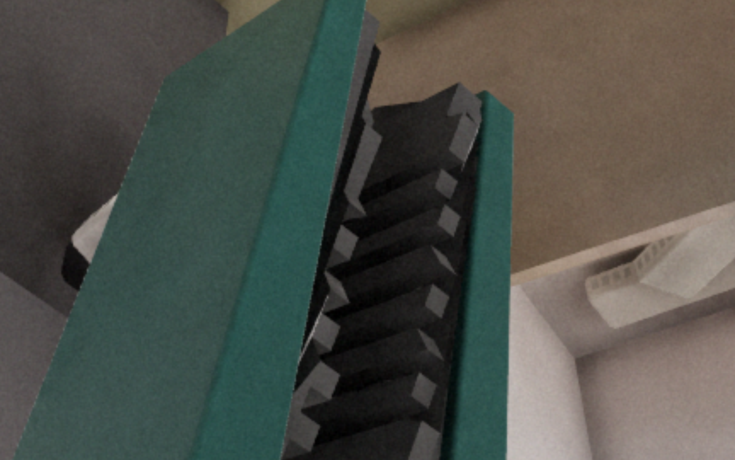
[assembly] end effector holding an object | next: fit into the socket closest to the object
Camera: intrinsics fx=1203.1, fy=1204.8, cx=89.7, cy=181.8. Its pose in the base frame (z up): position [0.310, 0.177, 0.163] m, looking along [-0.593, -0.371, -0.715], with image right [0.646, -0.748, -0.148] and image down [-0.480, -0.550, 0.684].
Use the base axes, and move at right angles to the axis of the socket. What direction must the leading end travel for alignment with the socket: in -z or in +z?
+z

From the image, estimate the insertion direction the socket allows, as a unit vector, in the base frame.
[-1.00, 0.00, 0.00]

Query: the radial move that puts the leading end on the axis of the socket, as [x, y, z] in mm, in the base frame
[0.0, -1.1, 1.3]

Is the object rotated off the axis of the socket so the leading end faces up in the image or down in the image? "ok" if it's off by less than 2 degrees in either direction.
Down

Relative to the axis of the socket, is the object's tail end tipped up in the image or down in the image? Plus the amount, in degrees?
Up, 3 degrees

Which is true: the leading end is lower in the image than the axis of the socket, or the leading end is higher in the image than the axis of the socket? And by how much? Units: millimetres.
Higher, 1.6 mm

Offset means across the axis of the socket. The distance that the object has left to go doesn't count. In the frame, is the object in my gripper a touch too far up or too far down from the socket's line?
up
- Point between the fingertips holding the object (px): (330, 103)

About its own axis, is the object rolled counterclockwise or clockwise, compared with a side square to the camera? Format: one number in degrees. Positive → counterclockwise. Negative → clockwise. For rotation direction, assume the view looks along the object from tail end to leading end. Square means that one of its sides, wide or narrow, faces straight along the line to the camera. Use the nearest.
9
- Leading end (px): (104, 264)

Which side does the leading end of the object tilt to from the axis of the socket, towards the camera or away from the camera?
Towards

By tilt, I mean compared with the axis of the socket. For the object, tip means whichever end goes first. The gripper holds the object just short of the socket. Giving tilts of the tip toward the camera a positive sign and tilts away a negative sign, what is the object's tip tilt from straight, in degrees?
+5°

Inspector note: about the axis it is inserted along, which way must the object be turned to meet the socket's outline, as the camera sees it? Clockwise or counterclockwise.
counterclockwise

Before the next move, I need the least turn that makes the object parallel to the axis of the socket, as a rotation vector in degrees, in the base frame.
[0, -6, 0]

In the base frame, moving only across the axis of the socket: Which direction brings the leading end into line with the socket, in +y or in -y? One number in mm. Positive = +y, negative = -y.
-1.1
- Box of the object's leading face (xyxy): [65, 220, 142, 308]
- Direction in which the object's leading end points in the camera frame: [-0.65, 0.55, 0.52]
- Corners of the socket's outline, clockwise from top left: (68, 235), (141, 287), (134, 330), (59, 277)
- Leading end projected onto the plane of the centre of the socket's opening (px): (95, 269)
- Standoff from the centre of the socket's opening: 1.5 mm
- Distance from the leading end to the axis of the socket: 1.7 mm
